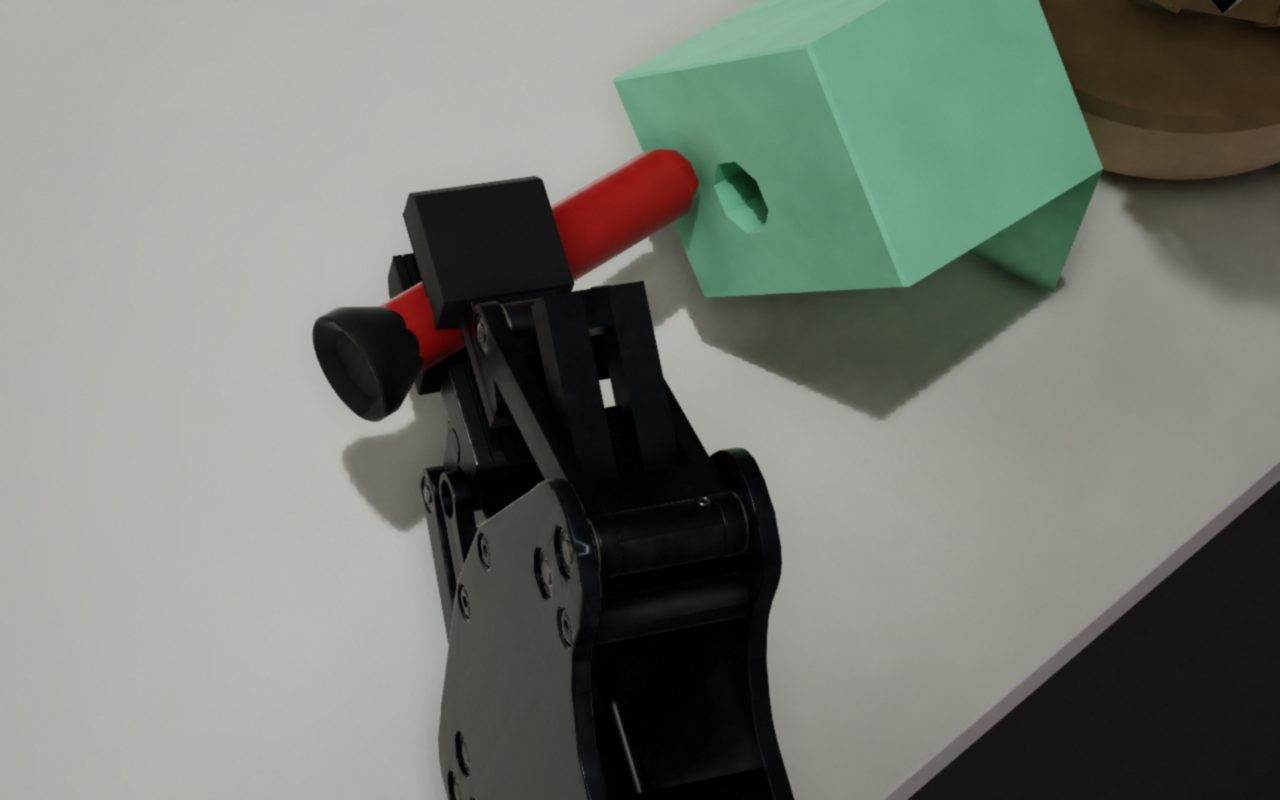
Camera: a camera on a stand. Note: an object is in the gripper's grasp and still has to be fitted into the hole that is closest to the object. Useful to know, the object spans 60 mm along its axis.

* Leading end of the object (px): (682,172)
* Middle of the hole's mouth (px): (740,197)
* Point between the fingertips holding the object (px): (460,225)
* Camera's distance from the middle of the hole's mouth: 42.3 cm
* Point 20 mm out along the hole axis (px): (633,259)
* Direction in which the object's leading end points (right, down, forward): [0.75, -0.47, 0.46]
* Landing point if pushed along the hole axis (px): (693,166)
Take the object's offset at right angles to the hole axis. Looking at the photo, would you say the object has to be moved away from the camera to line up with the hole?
No
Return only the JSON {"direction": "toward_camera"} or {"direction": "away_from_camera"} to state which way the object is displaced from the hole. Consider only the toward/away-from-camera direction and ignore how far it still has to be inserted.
{"direction": "away_from_camera"}
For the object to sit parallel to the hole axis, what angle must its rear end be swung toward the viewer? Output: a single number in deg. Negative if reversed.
+1
